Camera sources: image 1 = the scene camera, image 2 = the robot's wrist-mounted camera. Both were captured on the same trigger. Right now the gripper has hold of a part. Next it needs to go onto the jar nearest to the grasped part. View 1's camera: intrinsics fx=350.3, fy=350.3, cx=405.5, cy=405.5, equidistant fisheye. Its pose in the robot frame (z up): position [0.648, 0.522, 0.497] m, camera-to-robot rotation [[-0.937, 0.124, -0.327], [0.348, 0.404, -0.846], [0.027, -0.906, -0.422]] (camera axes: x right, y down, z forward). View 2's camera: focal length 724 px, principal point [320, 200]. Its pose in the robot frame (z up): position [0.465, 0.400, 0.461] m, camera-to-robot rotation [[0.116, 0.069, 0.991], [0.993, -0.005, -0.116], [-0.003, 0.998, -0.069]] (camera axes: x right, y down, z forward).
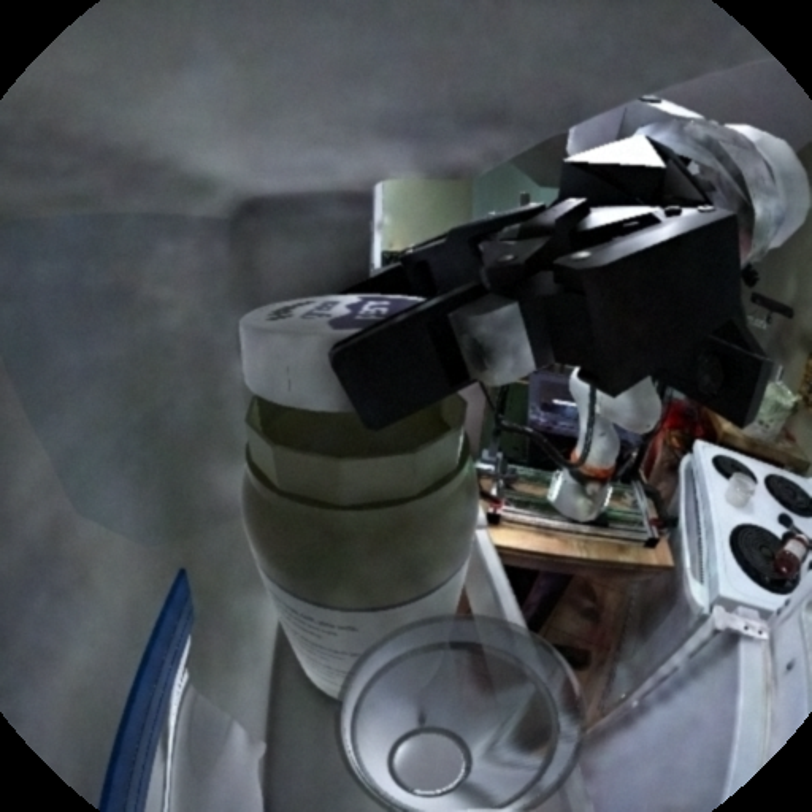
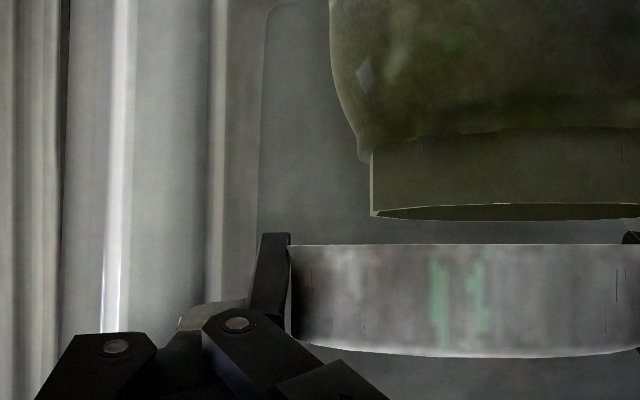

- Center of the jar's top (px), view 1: [355, 398]
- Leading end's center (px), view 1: [357, 363]
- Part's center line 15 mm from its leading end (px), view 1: [356, 319]
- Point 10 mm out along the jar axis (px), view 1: [354, 367]
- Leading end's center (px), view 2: [459, 244]
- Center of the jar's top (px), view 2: [523, 215]
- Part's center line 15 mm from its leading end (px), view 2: [460, 314]
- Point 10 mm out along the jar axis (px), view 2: [523, 261]
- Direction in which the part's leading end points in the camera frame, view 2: [0.00, -1.00, 0.07]
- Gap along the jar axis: 6.4 mm
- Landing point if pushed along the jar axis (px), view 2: [459, 214]
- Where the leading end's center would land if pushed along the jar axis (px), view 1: [357, 381]
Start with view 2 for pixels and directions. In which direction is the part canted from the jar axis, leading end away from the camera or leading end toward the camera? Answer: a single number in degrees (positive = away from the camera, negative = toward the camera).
0.0
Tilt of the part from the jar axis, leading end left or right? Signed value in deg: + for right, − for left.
-0.2
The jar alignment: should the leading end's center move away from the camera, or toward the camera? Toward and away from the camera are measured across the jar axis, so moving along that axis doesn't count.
Away
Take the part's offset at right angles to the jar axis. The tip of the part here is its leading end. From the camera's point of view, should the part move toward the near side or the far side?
Toward the far side.
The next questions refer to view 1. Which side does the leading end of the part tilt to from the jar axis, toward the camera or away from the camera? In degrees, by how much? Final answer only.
Away, 0.2 deg
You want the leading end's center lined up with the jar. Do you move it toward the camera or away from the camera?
Toward
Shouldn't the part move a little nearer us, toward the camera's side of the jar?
Yes
